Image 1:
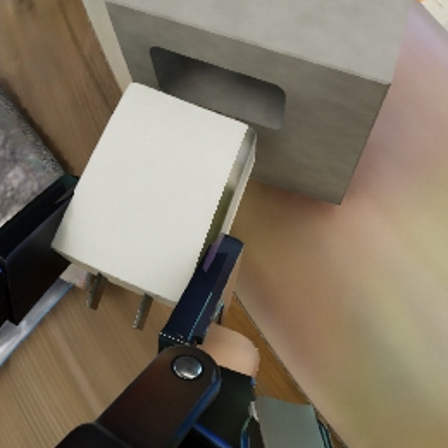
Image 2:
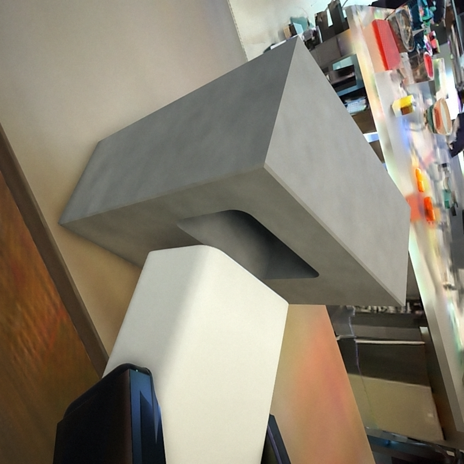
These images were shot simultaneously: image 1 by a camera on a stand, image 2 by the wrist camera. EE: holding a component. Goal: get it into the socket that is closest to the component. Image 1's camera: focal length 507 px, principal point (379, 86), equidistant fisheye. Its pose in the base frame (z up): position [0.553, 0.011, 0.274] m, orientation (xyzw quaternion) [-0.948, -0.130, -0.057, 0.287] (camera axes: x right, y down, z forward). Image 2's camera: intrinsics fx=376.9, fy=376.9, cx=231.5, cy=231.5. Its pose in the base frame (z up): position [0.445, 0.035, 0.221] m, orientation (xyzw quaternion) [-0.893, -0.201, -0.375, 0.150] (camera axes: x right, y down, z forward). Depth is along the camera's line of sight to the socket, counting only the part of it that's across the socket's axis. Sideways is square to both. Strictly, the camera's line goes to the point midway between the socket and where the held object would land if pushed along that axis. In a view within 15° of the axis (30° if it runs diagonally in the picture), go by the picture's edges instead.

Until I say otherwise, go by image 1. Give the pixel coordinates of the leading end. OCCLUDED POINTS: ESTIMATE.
(193, 122)

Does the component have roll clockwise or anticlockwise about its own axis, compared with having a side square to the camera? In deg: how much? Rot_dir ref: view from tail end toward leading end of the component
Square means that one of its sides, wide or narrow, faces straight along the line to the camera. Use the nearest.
anticlockwise, 16 degrees

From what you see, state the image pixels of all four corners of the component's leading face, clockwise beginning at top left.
(126, 77), (258, 125), (255, 161), (140, 119)

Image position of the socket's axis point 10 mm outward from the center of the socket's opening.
(203, 120)

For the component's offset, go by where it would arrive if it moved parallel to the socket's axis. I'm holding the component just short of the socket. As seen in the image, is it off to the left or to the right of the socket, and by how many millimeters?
To the left, 2.3 mm

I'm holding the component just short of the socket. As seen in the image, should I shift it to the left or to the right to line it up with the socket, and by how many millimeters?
To the right, 2.3 mm

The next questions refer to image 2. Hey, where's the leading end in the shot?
(223, 278)

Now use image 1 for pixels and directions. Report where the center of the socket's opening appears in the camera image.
(216, 90)

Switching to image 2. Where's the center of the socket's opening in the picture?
(250, 250)

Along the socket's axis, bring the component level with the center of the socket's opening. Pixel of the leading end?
(232, 246)

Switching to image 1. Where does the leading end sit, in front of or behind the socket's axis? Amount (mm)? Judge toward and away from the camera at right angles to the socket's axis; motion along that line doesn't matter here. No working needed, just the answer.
behind, 4.8 mm

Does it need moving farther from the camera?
No.

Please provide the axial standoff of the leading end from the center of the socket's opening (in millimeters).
9.8 mm

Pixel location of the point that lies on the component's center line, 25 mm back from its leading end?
(157, 203)

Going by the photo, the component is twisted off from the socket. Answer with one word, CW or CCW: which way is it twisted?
CW

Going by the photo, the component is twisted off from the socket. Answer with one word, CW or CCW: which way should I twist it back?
CCW

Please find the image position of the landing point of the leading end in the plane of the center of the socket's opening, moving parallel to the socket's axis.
(206, 93)

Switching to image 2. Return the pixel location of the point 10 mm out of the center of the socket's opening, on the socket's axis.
(242, 284)

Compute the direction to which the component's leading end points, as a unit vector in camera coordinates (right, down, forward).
[0.24, -0.87, 0.43]

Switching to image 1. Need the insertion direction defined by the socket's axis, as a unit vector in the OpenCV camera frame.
[0.21, -0.80, 0.56]
